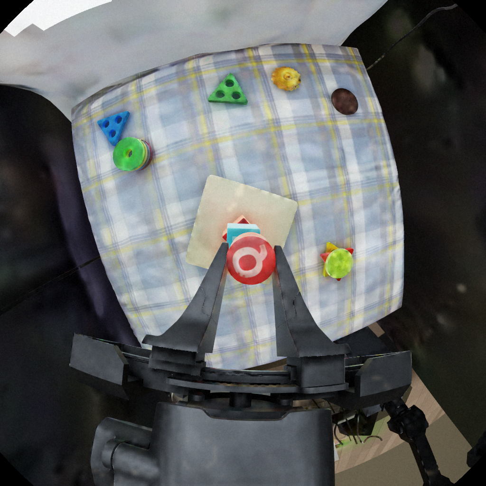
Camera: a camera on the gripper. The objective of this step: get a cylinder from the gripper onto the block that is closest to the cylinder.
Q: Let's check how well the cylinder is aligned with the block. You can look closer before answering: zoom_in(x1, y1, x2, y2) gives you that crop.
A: zoom_in(200, 190, 300, 290)
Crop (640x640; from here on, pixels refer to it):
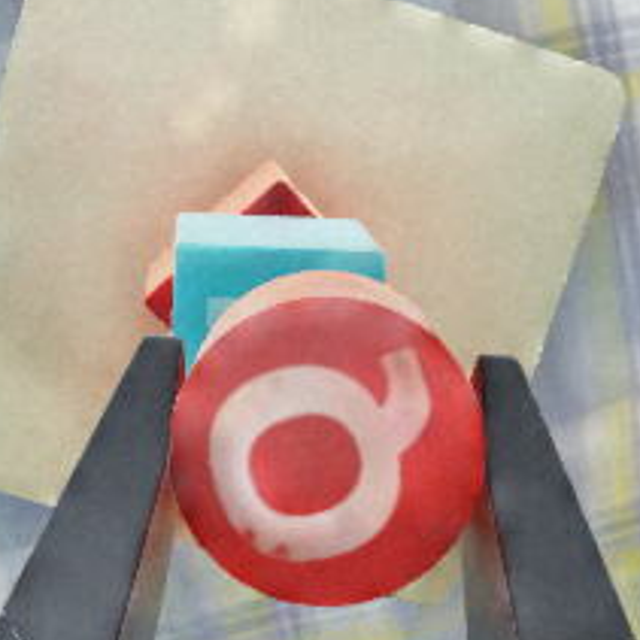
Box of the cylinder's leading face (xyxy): [190, 270, 455, 530]
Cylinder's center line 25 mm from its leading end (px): (326, 449)
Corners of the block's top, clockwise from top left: (173, 242), (389, 251), (374, 457), (166, 451)
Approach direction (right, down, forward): [-0.06, -0.23, 0.97]
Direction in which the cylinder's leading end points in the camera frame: [0.02, -0.14, 0.99]
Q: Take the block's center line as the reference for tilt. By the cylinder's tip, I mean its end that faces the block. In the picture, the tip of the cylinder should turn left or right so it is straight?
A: left
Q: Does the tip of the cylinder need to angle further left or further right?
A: Further left
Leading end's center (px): (322, 402)
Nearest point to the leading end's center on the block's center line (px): (294, 421)
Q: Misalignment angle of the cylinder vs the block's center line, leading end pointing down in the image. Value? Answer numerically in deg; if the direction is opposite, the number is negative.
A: 5
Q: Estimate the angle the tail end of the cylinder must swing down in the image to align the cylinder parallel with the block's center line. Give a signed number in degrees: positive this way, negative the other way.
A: 5
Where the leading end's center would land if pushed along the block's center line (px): (300, 336)
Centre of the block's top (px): (276, 352)
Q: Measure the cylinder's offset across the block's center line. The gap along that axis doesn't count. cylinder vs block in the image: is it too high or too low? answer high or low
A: high
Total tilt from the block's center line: 7°
